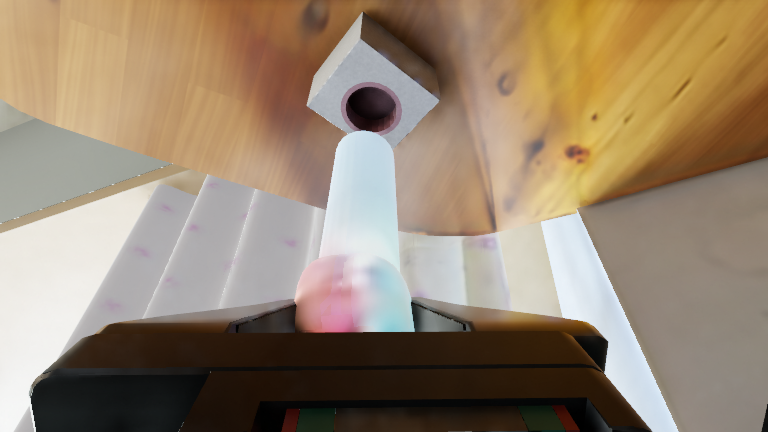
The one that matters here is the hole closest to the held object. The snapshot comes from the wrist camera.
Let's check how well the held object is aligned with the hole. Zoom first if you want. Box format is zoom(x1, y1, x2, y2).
zoom(220, 0, 540, 320)
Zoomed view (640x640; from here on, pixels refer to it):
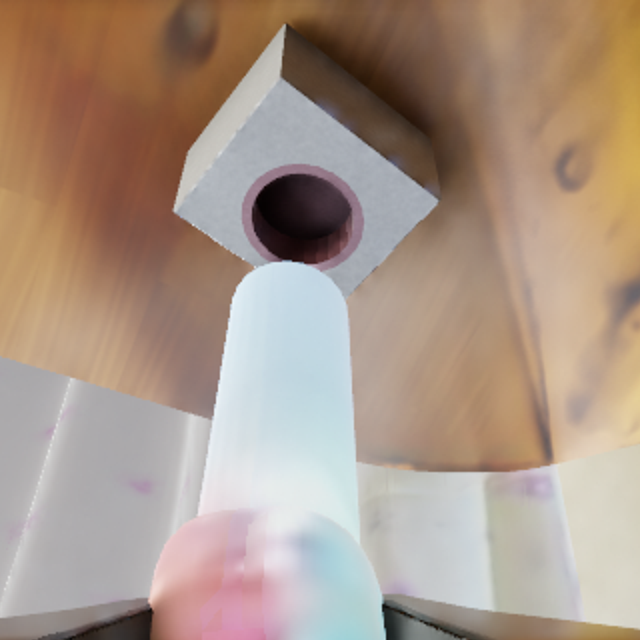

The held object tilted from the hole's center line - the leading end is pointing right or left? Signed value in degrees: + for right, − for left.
0.4

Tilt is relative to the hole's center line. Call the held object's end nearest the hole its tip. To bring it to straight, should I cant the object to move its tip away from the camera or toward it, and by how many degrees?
Tip toward the camera, 6.3°

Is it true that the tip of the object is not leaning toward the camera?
Yes

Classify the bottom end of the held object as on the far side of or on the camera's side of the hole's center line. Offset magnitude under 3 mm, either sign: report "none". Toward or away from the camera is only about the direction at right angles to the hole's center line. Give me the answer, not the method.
camera's side

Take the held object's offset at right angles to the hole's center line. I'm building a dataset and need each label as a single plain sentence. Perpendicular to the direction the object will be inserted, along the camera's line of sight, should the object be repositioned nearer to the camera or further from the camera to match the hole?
It should be repositioned further from the camera.

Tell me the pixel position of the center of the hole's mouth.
(302, 220)

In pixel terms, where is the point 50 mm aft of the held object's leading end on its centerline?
(280, 448)

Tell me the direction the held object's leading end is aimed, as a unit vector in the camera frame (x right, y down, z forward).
[0.00, -0.55, 0.83]

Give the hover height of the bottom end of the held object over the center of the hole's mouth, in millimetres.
51 mm

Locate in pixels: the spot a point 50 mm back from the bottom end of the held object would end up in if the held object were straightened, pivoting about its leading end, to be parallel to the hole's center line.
(281, 474)

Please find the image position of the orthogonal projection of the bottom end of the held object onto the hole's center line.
(297, 336)

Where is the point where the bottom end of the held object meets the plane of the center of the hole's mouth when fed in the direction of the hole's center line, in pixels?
(296, 198)

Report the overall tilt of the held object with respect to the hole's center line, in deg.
6.4 degrees
